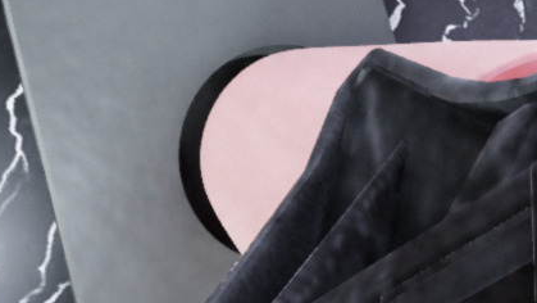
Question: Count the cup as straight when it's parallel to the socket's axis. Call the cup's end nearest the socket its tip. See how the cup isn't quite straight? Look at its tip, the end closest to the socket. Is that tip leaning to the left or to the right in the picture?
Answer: Left
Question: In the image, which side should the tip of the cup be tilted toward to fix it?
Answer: Right
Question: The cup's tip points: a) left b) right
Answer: a
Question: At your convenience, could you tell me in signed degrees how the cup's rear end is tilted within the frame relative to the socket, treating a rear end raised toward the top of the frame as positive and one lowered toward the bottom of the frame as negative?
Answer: -13°
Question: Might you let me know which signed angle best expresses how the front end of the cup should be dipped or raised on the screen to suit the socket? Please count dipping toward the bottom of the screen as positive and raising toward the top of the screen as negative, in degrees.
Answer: +13°
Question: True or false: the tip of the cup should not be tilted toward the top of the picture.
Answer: True
